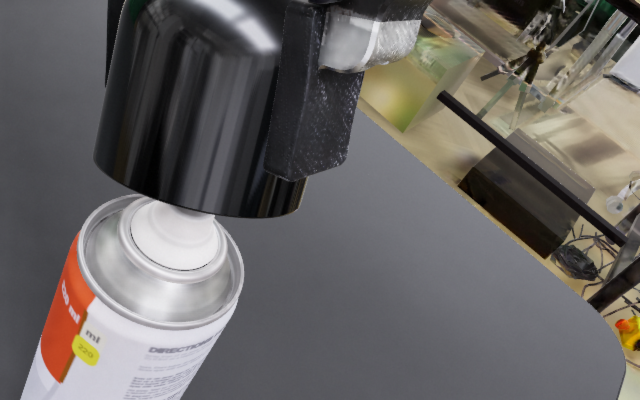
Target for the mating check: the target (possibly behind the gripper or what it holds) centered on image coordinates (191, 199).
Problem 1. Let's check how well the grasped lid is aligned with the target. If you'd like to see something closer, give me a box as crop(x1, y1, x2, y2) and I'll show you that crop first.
crop(20, 0, 380, 360)
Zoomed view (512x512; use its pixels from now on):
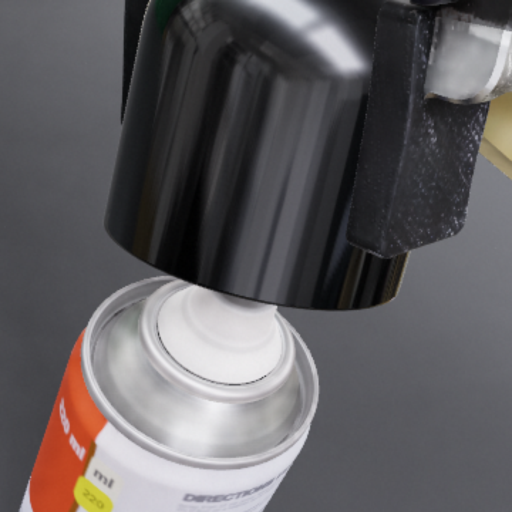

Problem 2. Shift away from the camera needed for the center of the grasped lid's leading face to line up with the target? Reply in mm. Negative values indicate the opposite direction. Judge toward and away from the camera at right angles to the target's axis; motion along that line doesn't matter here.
7.4

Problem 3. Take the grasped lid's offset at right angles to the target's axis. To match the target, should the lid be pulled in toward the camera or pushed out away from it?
Pushed out

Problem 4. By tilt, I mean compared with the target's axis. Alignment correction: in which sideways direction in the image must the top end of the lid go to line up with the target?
Right

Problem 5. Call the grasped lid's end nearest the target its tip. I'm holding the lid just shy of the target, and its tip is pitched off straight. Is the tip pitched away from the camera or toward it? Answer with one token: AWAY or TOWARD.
TOWARD
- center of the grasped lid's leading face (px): (256, 250)
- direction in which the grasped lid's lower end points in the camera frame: [-0.28, 0.92, 0.28]
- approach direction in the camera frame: [-0.44, 0.68, 0.59]
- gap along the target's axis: 15.1 mm
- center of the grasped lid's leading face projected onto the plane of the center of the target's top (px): (230, 306)
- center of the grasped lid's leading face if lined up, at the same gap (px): (270, 228)
